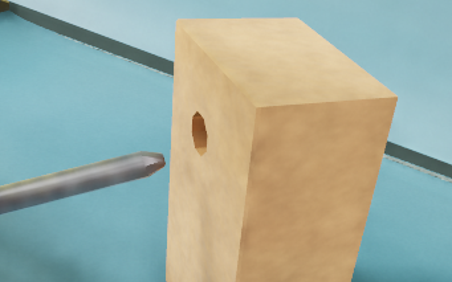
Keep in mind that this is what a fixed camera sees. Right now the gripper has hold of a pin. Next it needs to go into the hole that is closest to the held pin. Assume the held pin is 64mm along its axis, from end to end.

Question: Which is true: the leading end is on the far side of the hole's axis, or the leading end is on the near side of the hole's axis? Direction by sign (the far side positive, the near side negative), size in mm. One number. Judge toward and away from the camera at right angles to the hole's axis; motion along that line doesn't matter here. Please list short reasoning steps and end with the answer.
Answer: Leading end at [164, 159], hole at [199, 133]
Gap along the axis ≈ 7.1 mm
Pushed straight in, it lands at [198, 155]
Its miss has a component of 3.9 px to the far side
Scale that way ≈ 1.67 px/mm
Offset = 3.9 / 1.67 = 2.3 mm
=> 2.3
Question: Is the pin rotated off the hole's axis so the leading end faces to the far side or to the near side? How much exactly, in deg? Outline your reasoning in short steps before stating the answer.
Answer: If it were straight, the pin would be seen about 73° from end-on
It's seen about 89° from end-on
Its rear end leans 89 - 73 = 16° to the far side, so its leading end points to the near side
=> Near side, 16°
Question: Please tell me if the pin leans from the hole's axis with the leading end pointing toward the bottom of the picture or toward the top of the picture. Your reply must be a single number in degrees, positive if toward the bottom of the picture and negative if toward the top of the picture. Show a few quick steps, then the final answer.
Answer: Leading end at [164, 159]
20 mm back along its center line: [63, 184]
If it were straight, that would be at [59, 170]
The difference has a component of 15.6 px toward the bottom of the picture
At about 5.34 px/mm, that's 15.6 / 5.34 = 2.9 mm
Its rear end leans asin(2.9 / 20) = 8° that way, so its leading end points toward the top of the picture
=> -8
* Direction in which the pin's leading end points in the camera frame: [0.94, -0.28, 0.18]
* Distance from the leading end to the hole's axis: 4.9 mm
